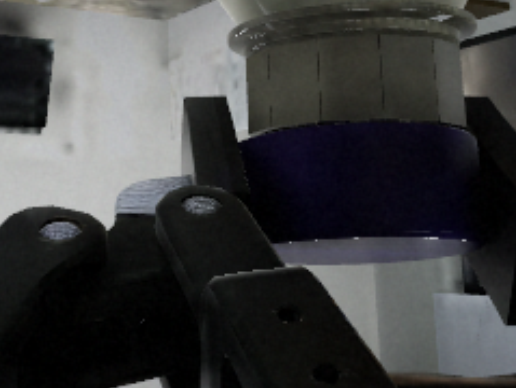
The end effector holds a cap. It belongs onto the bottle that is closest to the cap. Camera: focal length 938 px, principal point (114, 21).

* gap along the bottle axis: 2.3 mm

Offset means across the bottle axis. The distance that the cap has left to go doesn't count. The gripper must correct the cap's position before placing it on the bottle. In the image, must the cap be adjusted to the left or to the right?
To the right

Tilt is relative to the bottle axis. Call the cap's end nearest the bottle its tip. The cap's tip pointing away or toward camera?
away

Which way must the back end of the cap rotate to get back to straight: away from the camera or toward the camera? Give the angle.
Away from the camera, 6°
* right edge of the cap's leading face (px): (476, 142)
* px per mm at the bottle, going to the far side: 0.7

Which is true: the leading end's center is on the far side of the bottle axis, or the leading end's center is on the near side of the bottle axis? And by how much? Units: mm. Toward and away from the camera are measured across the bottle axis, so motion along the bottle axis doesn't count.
Can't tell exactly from this view: probably between 9.0 mm to the near side and 4.0 mm to the far side. I'd look again from closer, or from another side.
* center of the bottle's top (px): (355, 134)
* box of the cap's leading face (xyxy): [221, 118, 476, 172]
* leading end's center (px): (345, 148)
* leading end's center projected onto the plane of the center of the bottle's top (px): (344, 134)

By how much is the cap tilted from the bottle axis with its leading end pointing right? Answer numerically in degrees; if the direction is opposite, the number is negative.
-1
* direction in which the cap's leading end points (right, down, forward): [0.00, -0.94, 0.34]
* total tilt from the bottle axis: 6°
